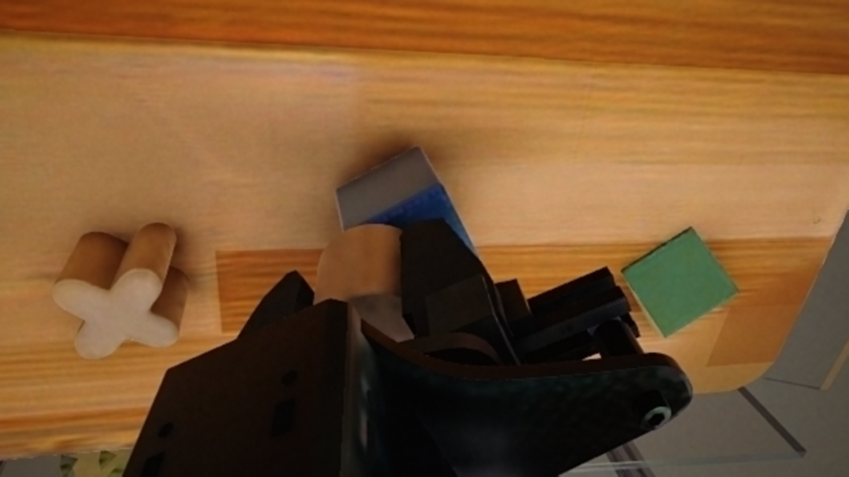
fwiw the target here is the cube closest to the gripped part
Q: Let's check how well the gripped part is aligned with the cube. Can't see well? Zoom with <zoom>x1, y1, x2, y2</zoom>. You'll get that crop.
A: <zoom>200, 37, 640, 477</zoom>
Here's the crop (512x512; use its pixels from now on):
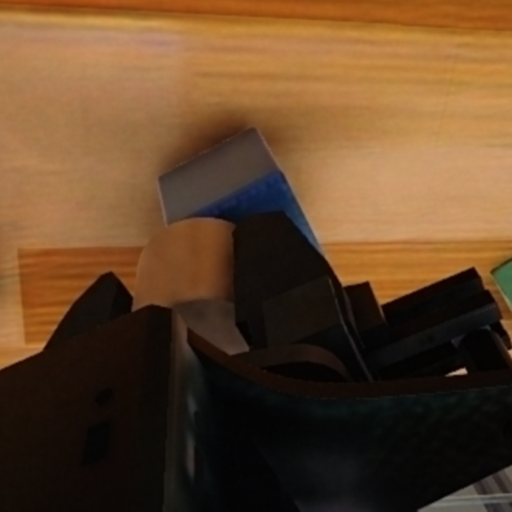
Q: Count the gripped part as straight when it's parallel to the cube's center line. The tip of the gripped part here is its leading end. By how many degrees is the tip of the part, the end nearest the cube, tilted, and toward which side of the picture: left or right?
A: 7° to the right
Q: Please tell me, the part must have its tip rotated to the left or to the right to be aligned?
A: To the left.
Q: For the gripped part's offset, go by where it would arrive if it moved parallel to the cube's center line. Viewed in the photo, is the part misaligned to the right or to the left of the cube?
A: Left
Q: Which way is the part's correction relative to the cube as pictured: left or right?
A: Right
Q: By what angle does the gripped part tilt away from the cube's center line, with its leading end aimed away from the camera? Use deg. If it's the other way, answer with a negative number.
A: 2
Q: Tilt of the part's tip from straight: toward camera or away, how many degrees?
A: Away, 2°
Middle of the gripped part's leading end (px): [203, 272]
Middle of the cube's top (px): [253, 254]
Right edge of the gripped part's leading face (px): [266, 257]
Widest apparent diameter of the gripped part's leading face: 131 px
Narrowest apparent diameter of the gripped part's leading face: 109 px
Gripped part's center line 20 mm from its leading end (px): [204, 328]
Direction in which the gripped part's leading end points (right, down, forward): [-0.08, -0.50, 0.86]
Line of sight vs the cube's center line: 34 deg
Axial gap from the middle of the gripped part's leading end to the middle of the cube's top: 2.4 mm
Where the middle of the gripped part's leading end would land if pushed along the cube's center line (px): [201, 267]
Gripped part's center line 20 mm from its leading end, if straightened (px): [216, 327]
